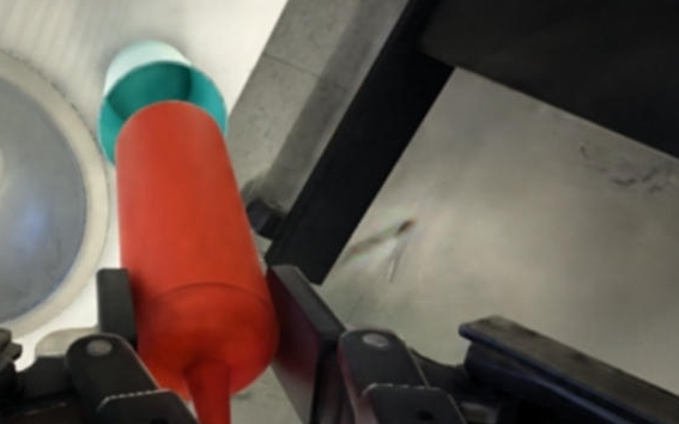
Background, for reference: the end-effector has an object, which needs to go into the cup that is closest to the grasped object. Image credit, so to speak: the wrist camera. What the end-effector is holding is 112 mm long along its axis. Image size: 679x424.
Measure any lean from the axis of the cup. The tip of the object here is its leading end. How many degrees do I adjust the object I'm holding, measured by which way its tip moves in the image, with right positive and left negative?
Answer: -4.7°
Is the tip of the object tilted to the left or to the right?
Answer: The tip is tilted to the right.
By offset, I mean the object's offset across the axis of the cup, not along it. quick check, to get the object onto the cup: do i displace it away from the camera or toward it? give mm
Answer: away from the camera, 6.2 mm
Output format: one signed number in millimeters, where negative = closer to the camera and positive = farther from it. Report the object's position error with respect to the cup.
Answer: -6.2
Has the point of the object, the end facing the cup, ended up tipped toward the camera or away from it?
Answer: Toward the camera
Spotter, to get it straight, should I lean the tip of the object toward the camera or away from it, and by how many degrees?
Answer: Away from the camera, 11.7°
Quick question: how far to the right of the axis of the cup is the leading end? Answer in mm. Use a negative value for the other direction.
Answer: -0.3
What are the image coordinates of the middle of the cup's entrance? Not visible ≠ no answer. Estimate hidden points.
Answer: (162, 126)
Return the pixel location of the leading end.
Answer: (169, 148)
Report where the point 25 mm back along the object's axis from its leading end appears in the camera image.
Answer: (176, 193)
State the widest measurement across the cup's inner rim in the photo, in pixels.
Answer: 127 px
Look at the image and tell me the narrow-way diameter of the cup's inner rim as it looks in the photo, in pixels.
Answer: 120 px
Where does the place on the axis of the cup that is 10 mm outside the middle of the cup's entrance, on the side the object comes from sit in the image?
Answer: (165, 134)
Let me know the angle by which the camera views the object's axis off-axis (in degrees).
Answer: 31.5°
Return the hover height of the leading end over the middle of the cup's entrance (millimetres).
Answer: 42.2 mm
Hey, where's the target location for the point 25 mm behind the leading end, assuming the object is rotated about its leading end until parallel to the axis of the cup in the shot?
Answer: (178, 176)
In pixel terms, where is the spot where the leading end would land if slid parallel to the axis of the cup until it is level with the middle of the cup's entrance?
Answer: (156, 111)
